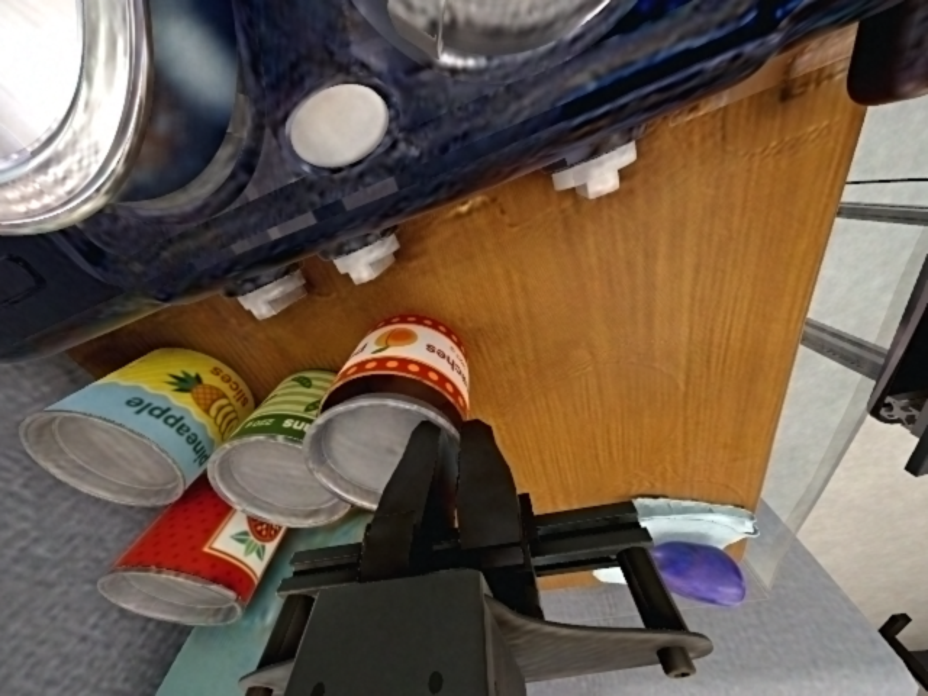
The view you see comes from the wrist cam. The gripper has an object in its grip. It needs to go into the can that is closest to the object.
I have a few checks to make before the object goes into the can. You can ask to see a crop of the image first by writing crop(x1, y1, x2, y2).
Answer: crop(270, 340, 510, 580)
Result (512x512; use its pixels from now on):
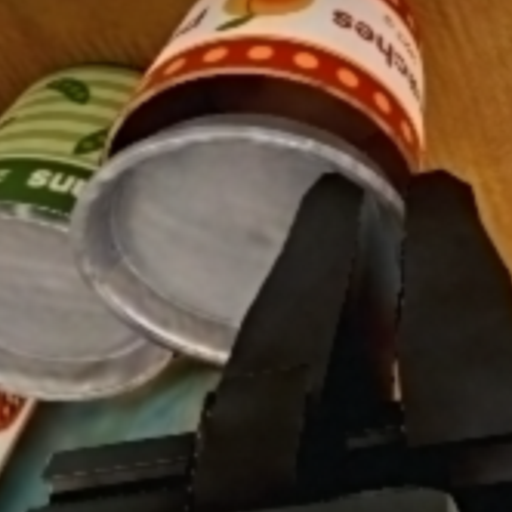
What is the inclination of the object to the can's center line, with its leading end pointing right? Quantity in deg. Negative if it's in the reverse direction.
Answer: 0
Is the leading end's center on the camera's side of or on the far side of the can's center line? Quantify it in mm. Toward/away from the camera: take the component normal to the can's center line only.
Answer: 3.7 mm to the far side
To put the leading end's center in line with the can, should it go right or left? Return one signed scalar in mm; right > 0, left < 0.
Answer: -1.5
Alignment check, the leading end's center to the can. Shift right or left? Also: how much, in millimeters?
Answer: 1.5 mm left
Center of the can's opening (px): (263, 198)
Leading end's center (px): (261, 230)
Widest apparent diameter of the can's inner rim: 313 px
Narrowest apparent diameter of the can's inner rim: 218 px
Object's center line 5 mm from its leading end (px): (255, 251)
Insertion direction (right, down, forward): [0.02, -0.50, 0.87]
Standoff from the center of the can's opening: 4.8 mm
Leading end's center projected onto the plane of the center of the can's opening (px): (266, 212)
